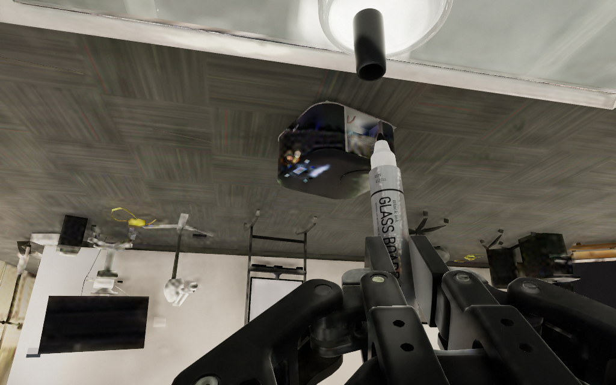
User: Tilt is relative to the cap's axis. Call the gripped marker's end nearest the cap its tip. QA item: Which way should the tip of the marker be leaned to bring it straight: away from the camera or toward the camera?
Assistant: The tip should be leaned 5° toward the camera.
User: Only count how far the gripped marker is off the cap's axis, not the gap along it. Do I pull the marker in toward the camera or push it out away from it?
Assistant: Pull it in toward the camera, 7.4 mm.
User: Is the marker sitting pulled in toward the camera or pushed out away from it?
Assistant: Pushed out away from the camera, 7.4 mm.
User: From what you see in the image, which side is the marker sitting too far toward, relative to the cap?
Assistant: The right
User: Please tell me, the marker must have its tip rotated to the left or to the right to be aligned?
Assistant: To the right.
